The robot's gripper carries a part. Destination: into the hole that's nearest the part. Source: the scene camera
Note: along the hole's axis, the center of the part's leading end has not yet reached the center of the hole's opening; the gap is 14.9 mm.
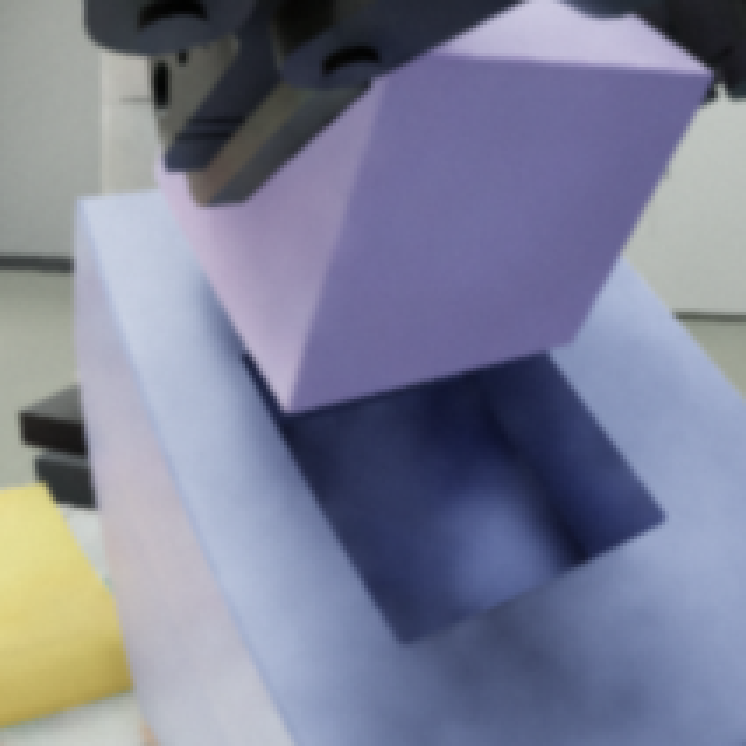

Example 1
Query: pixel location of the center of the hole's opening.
(460, 444)
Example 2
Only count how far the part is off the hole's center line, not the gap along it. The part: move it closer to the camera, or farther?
Closer
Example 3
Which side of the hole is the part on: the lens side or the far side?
the far side
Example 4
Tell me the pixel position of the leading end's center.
(361, 262)
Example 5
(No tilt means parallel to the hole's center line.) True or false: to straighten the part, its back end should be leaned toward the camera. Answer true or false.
true
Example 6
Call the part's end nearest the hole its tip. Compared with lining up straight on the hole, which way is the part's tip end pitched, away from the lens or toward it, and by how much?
Toward the lens, 5.0°
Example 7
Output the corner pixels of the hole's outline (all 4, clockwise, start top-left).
(239, 352), (507, 298), (674, 522), (393, 649)
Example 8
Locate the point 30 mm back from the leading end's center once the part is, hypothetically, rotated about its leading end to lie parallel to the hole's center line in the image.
(414, 103)
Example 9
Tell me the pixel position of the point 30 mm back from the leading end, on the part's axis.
(419, 96)
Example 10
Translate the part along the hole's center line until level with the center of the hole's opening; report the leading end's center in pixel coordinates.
(341, 327)
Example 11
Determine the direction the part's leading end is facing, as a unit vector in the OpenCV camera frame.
[-0.36, 0.77, 0.52]
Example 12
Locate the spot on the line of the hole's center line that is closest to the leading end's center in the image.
(490, 385)
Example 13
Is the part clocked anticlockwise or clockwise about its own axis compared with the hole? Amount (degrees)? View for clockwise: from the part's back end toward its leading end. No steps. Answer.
anticlockwise, 1.3°
